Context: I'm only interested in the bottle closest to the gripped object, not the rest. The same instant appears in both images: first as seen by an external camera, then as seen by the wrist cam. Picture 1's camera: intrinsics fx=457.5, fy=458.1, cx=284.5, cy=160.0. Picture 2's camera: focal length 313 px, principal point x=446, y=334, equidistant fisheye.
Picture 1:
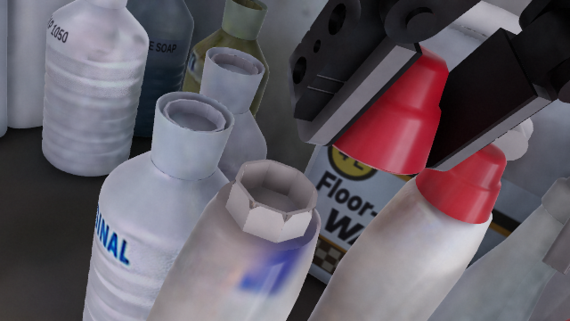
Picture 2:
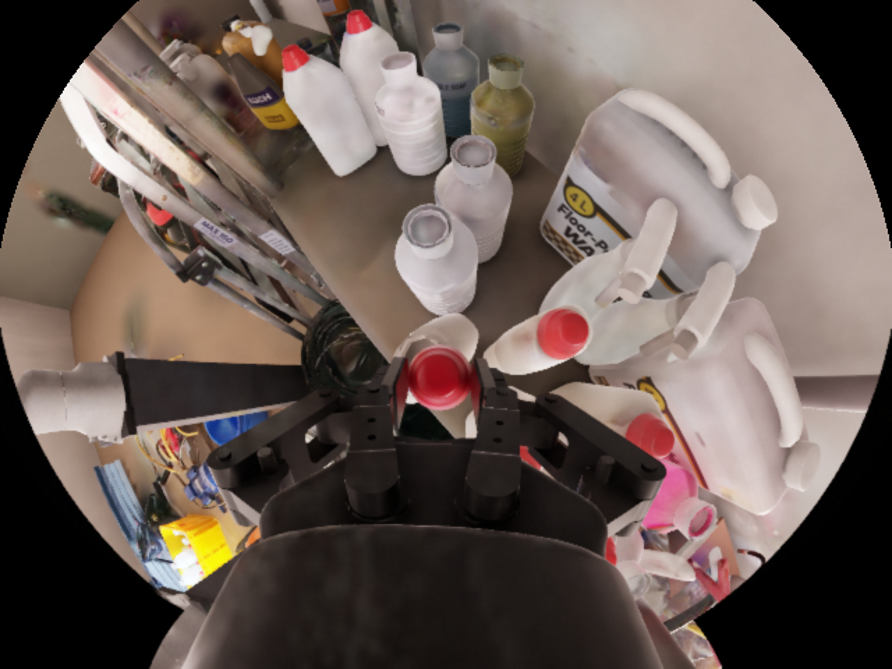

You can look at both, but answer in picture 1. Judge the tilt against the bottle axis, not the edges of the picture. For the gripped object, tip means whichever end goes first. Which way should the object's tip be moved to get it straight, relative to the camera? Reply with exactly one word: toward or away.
away
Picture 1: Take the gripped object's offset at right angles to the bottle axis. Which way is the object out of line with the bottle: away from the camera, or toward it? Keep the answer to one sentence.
It is out of line toward the camera.
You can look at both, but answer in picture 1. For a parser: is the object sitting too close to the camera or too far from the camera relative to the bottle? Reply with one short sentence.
It is too close to the camera.
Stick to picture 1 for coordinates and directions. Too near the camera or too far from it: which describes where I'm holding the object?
Too near the camera.
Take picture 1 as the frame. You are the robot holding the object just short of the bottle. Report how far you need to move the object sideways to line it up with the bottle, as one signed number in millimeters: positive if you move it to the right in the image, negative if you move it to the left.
-18.8 mm
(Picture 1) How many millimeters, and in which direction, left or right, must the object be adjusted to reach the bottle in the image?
18.8 mm, left
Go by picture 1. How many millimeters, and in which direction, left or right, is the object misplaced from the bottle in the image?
18.8 mm, right
